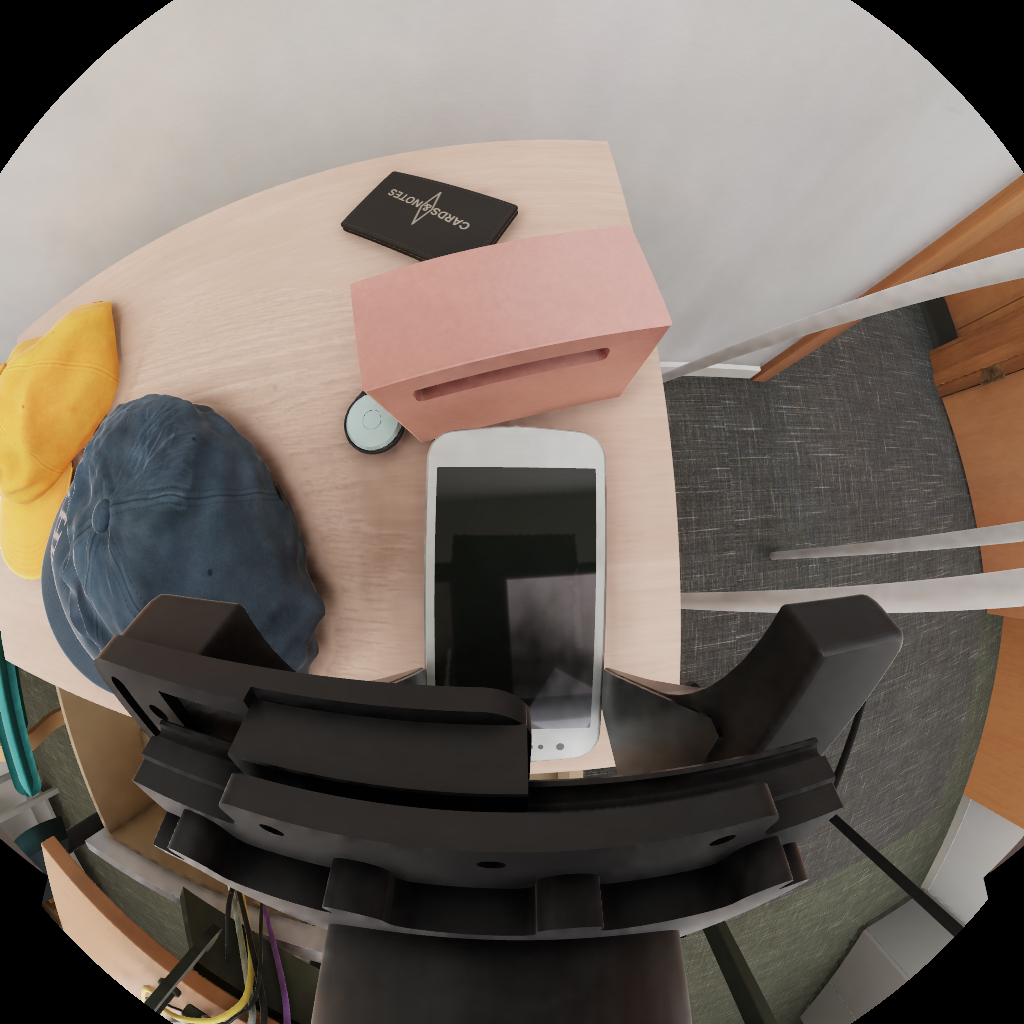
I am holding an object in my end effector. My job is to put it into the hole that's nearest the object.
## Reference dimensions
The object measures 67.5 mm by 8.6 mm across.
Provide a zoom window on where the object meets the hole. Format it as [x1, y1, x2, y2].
[270, 170, 730, 630]
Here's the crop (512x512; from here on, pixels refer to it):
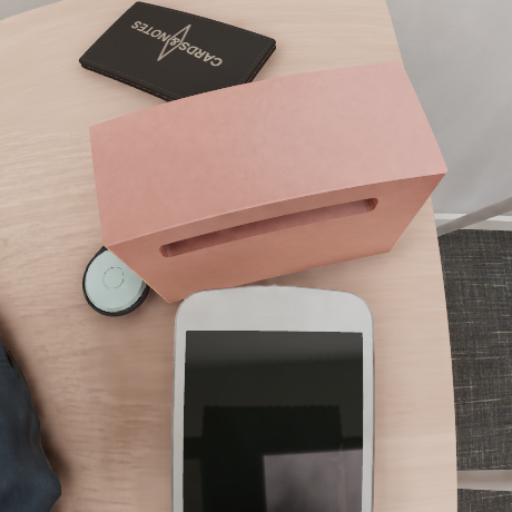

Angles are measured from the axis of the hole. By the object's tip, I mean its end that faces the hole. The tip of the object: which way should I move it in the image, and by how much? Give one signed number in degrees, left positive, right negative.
14°

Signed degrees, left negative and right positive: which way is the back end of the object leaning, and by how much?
-14°

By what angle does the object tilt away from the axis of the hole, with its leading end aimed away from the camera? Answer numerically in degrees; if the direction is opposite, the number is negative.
+3

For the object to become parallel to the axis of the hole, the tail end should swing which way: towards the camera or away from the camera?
Away

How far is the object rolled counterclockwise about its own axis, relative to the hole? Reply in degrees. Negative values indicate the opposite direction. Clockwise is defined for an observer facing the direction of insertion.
-1

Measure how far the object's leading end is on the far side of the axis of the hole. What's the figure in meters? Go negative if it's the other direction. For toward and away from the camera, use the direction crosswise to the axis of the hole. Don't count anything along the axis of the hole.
+0.0170

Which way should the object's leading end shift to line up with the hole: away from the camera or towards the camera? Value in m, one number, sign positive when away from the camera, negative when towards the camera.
-0.0170
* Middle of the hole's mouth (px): [269, 225]
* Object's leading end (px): [274, 285]
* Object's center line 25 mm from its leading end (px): [274, 357]
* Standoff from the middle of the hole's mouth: 0.0153 m
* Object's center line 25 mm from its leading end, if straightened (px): [292, 356]
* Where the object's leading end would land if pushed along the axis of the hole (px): [264, 244]
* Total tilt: 14 degrees
